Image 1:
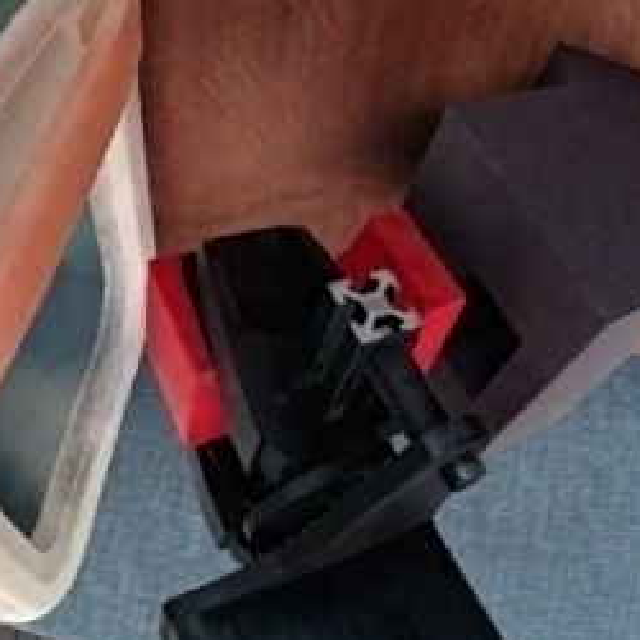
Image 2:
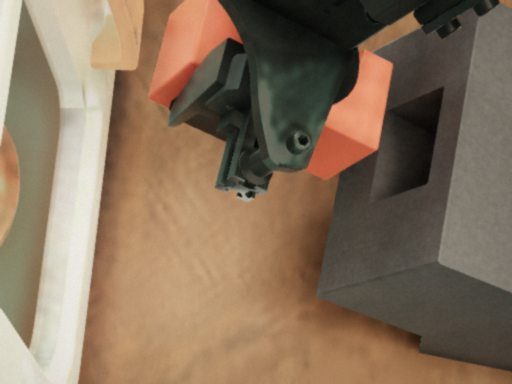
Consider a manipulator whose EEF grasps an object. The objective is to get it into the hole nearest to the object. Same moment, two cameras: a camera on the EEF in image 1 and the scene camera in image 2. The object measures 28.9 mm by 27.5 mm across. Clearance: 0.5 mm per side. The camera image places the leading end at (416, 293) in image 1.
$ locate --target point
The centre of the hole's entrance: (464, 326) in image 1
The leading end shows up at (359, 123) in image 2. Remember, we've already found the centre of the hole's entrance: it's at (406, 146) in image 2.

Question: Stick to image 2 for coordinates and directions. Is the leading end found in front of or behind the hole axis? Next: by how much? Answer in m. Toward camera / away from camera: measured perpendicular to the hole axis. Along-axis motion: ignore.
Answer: Behind, 0.011 m
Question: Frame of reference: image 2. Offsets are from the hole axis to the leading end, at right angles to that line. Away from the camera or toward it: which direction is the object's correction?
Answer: Toward the camera.
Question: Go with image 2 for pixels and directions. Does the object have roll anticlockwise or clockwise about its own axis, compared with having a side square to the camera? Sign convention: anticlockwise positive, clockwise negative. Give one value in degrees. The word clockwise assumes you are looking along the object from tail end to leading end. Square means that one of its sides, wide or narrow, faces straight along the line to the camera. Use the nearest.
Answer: 33
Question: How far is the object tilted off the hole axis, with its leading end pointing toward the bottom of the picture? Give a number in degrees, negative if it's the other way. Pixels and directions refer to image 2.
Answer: 2
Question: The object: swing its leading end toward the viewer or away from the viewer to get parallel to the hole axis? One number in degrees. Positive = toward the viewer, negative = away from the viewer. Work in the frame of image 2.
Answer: -3
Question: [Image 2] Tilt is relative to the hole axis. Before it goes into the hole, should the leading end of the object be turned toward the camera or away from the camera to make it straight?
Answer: away
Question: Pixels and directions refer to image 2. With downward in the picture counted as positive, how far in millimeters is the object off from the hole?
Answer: -1 mm
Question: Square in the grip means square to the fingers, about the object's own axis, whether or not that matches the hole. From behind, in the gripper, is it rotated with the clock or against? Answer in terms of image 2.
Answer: against
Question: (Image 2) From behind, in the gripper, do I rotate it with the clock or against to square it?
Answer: with
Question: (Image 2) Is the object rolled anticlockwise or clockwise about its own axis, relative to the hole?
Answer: Anticlockwise
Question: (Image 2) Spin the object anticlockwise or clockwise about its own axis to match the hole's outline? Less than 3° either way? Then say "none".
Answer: Clockwise
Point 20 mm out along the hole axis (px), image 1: (395, 352)
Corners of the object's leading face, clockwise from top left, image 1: (404, 208), (469, 297), (426, 374), (372, 289)
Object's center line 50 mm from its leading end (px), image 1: (211, 346)
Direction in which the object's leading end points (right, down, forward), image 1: [0.84, -0.16, 0.52]
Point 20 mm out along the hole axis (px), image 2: (348, 120)
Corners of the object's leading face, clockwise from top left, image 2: (342, 97), (394, 63), (379, 150), (326, 181)
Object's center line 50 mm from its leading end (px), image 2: (210, 51)
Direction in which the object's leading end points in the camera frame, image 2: [0.85, 0.38, 0.37]
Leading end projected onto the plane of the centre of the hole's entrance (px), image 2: (389, 135)
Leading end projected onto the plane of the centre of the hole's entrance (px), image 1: (451, 280)
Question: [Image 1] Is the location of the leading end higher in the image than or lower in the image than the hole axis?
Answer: Higher
